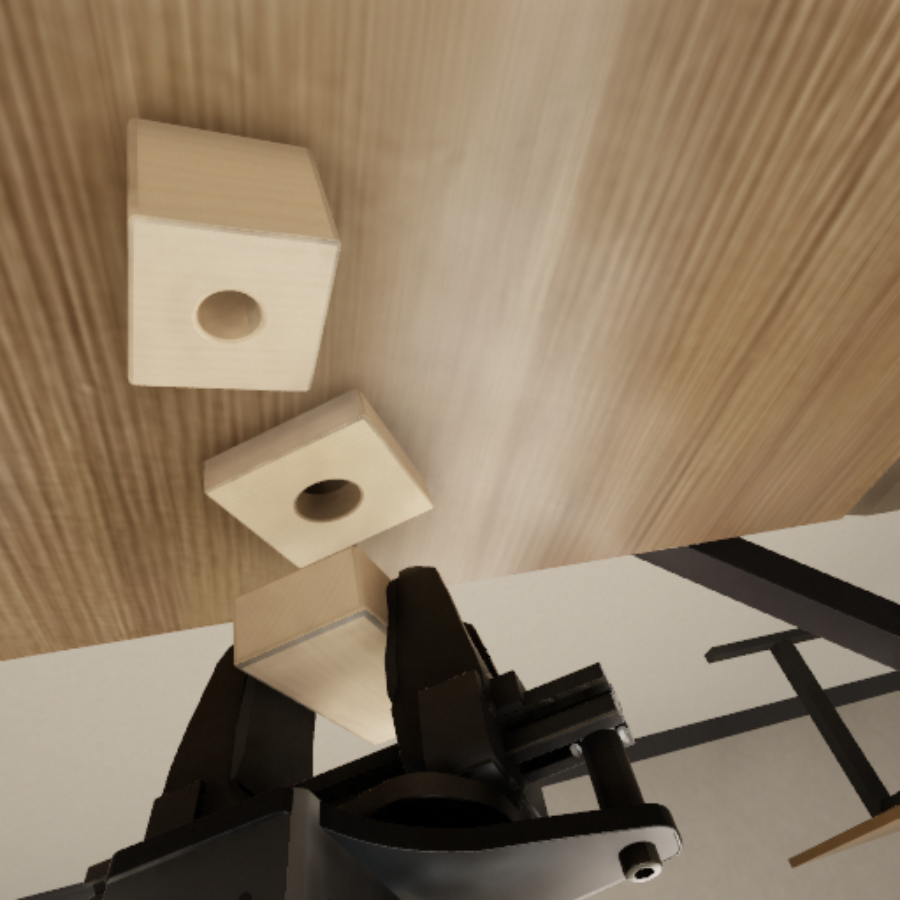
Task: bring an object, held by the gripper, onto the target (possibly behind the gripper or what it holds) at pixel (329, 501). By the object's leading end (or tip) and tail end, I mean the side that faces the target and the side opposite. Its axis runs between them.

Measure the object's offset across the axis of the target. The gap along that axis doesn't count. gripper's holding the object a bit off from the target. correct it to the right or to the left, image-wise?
to the left

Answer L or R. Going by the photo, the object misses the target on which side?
R

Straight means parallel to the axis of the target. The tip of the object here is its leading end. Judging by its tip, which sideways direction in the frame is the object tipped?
Right

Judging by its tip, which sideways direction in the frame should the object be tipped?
Left

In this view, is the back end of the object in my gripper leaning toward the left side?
Yes

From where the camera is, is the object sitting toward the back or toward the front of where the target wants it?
back

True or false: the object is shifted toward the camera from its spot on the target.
False

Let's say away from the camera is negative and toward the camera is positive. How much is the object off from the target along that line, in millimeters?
-5.1 mm

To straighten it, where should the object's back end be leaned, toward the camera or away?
It should be leaned away from the camera.
